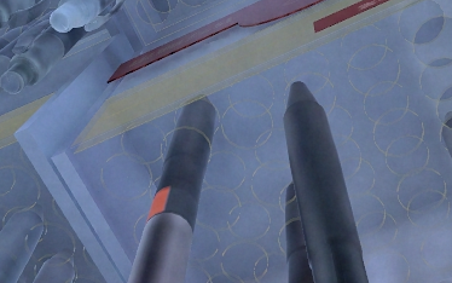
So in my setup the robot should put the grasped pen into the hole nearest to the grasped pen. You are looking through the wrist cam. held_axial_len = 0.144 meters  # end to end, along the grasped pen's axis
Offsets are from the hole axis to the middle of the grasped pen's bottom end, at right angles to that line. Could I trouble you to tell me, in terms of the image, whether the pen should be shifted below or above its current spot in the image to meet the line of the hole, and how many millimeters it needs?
Below, 4.2 mm
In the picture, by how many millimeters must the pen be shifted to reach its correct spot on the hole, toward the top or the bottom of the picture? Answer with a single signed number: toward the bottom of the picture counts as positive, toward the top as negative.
+4.2 mm
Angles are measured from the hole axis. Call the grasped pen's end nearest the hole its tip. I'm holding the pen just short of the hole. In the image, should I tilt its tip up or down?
Down
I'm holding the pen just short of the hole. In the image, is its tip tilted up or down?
Up
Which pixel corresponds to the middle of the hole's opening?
(309, 98)
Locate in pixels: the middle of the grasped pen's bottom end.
(297, 85)
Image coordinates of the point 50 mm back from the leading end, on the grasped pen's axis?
(329, 229)
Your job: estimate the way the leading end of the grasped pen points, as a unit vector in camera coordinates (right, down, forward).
[-0.15, -0.70, 0.70]
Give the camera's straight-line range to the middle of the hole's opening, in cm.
20.0 cm
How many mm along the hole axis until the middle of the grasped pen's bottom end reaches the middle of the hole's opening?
Hard to tell when looking along the axis: roughly 0 to 17 mm. A side view would help.
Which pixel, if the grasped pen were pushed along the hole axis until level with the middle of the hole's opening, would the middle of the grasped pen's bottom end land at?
(297, 81)
